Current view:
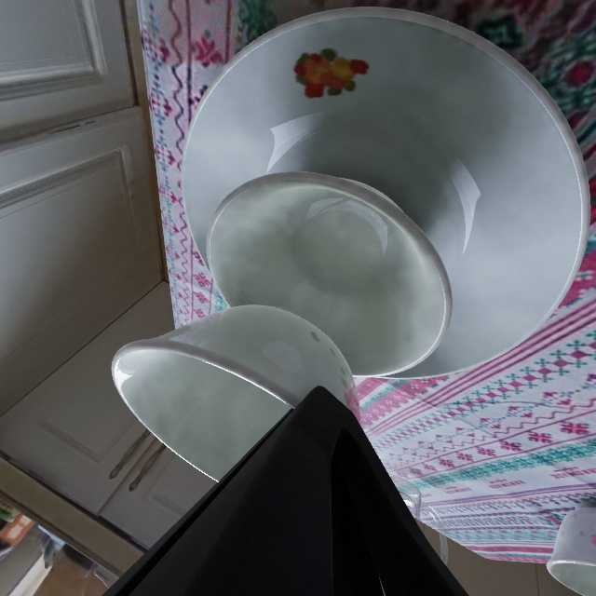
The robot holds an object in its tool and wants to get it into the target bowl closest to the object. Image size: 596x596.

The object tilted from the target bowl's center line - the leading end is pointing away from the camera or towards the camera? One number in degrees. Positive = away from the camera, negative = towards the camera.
5
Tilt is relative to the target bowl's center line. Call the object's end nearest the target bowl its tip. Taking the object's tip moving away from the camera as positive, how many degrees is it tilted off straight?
5°
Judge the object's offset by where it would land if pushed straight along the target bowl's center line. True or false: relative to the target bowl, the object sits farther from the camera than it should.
True
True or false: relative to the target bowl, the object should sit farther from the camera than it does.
False
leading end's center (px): (288, 347)
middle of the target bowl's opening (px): (311, 300)
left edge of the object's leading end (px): (242, 321)
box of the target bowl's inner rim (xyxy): [211, 185, 440, 374]
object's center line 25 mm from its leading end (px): (266, 386)
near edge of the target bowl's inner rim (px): (365, 201)
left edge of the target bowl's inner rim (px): (211, 245)
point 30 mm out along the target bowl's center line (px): (282, 353)
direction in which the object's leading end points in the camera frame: [0.37, -0.58, 0.72]
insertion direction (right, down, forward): [0.39, -0.64, 0.66]
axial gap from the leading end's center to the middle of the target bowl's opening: 6 mm
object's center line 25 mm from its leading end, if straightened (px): (265, 389)
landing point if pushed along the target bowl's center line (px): (292, 339)
